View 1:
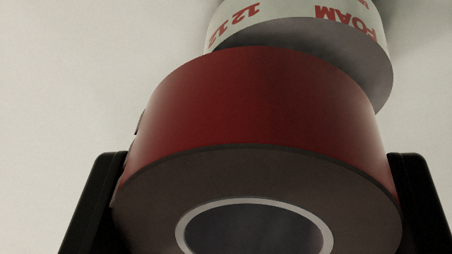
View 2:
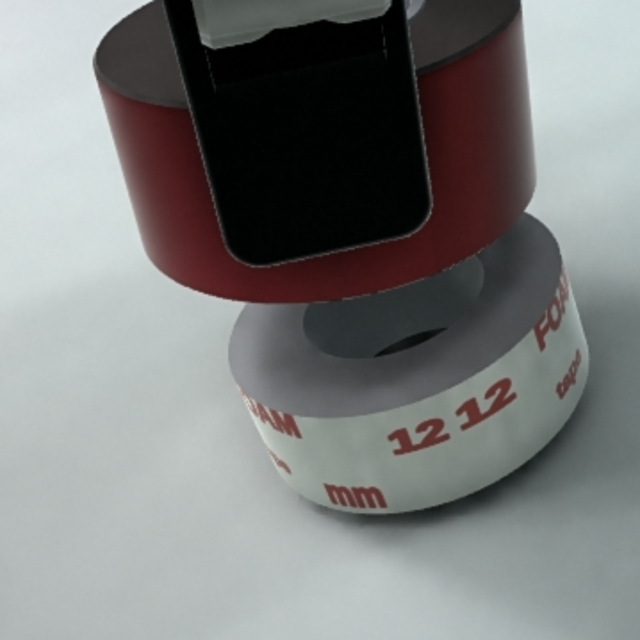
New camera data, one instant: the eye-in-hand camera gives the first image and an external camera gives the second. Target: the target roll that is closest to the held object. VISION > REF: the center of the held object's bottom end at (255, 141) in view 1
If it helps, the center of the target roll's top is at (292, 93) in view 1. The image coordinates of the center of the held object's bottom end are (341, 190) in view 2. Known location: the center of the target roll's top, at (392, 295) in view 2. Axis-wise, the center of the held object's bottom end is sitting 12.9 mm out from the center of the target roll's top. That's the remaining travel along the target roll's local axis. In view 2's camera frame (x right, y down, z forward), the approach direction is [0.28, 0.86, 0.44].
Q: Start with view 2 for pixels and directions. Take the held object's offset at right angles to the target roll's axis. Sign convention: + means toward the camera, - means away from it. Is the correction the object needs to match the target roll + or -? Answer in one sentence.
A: The correction is +.
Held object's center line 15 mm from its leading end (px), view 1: (253, 195)
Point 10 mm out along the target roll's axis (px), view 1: (293, 126)
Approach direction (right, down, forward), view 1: [0.08, -0.81, 0.58]
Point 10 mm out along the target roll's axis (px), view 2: (369, 233)
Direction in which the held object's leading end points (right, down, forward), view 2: [0.11, 0.89, 0.44]
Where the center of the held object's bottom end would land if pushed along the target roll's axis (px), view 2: (370, 268)
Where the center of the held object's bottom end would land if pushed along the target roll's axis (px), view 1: (257, 99)
